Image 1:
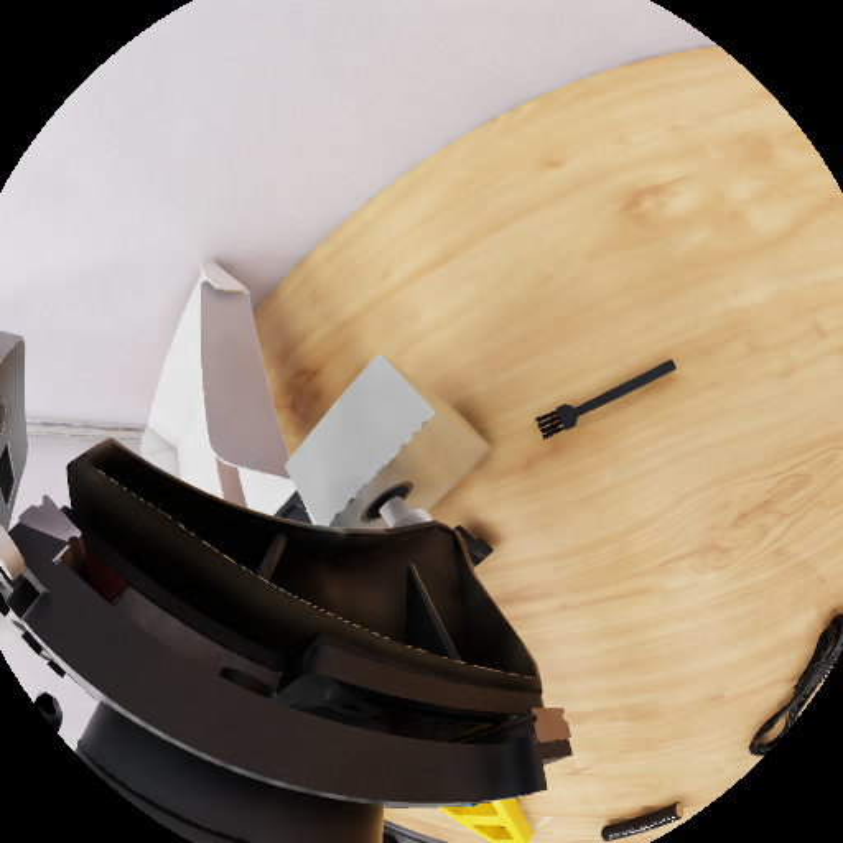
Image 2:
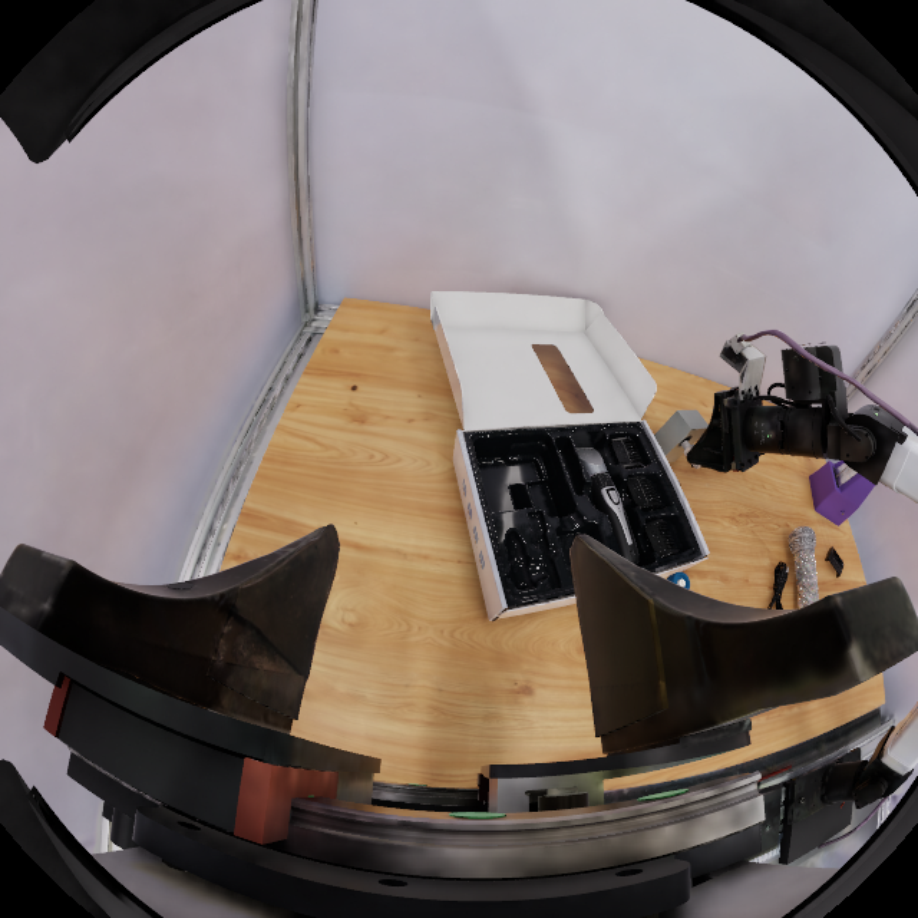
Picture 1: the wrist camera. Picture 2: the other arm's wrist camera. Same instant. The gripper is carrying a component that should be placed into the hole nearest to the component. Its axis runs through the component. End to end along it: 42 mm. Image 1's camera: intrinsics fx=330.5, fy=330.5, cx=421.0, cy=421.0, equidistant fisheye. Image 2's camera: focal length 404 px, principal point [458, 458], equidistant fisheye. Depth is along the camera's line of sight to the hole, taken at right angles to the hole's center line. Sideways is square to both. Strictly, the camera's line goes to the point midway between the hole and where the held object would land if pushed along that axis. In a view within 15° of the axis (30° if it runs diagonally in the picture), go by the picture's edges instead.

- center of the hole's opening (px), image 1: [387, 502]
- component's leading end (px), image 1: [390, 505]
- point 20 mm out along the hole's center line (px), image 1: [414, 538]
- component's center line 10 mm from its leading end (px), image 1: [403, 522]
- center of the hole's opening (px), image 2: [685, 441]
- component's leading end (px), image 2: [683, 442]
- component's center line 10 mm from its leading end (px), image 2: [688, 448]
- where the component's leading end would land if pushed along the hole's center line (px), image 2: [683, 442]
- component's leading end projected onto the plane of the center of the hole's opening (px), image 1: [389, 504]
